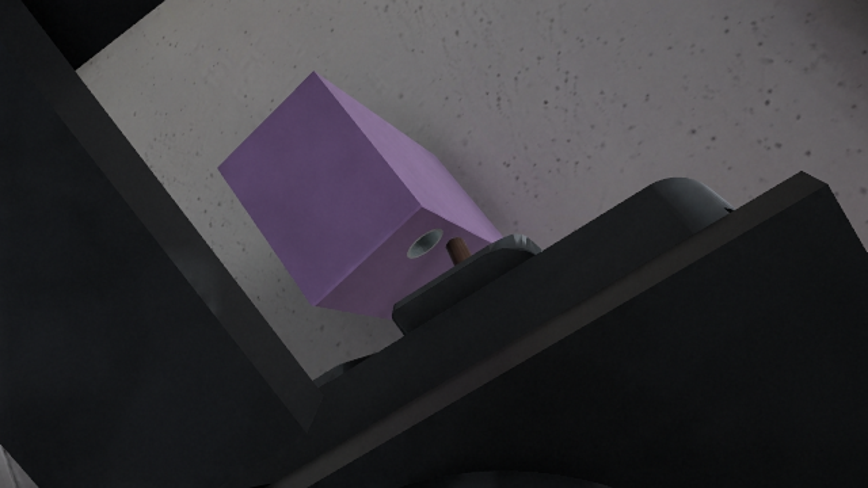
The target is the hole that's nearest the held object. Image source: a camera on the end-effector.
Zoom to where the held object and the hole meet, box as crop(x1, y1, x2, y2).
crop(370, 170, 510, 310)
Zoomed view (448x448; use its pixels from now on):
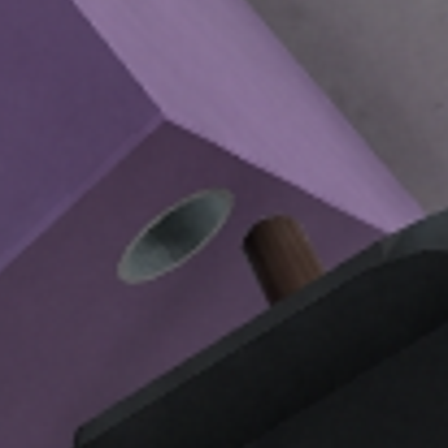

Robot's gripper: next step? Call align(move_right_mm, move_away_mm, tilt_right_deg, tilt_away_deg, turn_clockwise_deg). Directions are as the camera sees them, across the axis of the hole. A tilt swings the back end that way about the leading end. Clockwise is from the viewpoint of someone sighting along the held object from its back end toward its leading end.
align(-5.5, -5.1, 10, 9, 0)

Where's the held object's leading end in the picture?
(266, 229)

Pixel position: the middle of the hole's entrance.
(176, 235)

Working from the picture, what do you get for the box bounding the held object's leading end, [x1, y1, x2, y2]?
[237, 209, 295, 249]

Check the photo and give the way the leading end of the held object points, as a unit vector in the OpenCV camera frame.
[-0.39, -0.78, 0.49]

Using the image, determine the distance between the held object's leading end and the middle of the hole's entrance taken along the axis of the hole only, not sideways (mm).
2.1

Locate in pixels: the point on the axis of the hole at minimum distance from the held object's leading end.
(192, 256)

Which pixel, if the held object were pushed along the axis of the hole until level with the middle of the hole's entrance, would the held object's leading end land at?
(250, 209)
